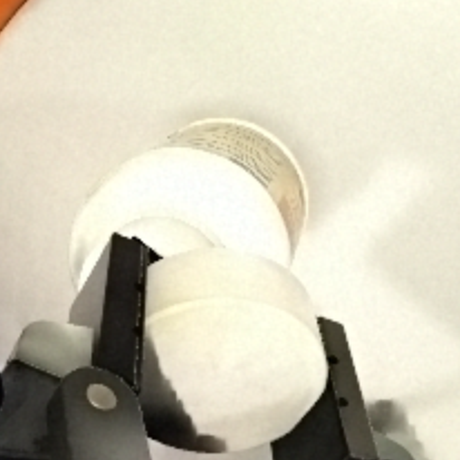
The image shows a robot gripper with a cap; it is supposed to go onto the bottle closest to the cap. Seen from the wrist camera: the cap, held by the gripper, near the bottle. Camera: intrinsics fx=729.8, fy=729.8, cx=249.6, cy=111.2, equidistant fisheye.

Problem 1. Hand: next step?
Swing the cap's rear end 13° left and 17° up in the image, pivoting on its leading end. Move the cap 0.0173 m left. Then slide it straight on.

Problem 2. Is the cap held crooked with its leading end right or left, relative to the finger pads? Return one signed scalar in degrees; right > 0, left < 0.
0
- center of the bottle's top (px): (146,300)
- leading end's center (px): (214,329)
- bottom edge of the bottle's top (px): (149,364)
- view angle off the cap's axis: 41°
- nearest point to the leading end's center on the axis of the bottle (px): (128,322)
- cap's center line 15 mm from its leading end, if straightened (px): (197,363)
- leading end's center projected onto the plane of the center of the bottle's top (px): (225,306)
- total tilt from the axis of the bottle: 22°
